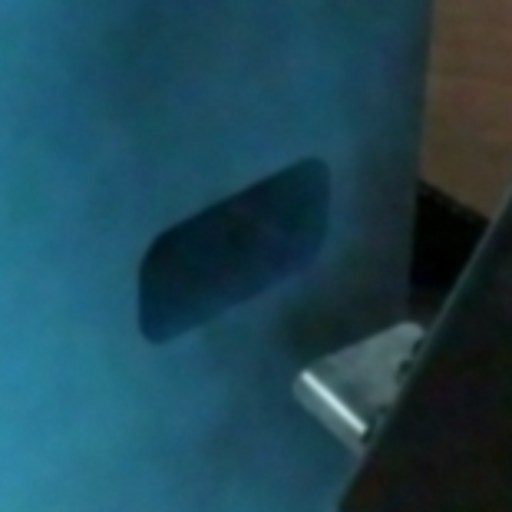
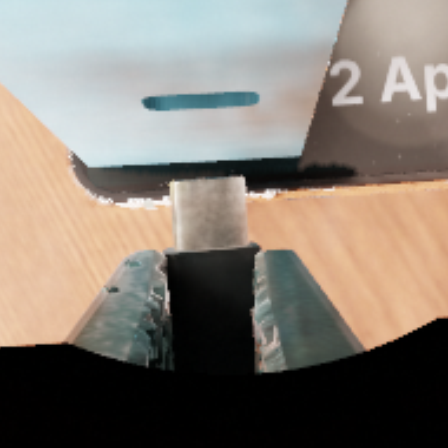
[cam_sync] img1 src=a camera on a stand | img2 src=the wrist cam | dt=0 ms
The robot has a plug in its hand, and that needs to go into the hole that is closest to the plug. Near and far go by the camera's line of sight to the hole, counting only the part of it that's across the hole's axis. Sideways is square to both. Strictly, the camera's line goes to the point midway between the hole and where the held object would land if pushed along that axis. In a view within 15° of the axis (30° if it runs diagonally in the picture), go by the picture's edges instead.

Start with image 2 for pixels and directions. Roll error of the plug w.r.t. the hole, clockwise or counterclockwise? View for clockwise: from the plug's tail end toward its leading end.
clockwise
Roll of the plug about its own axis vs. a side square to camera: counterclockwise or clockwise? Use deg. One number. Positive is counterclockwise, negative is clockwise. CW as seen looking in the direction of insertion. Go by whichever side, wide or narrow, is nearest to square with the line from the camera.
-8.1
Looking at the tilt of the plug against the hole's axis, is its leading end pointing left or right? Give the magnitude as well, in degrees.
left, 1.0°
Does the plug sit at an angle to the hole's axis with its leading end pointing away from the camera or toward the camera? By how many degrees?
toward, 12.1°
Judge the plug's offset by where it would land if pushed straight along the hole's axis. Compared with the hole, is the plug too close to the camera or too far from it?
Too far
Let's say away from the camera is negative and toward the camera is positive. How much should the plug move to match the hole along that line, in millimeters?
+2.0 mm
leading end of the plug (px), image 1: x=351, y=356
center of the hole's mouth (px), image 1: x=235, y=251
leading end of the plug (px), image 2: x=207, y=178
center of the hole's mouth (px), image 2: x=201, y=101
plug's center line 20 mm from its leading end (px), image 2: x=218, y=358
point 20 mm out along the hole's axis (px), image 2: x=210, y=289
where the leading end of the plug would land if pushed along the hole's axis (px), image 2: x=203, y=105
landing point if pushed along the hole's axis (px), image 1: x=237, y=279
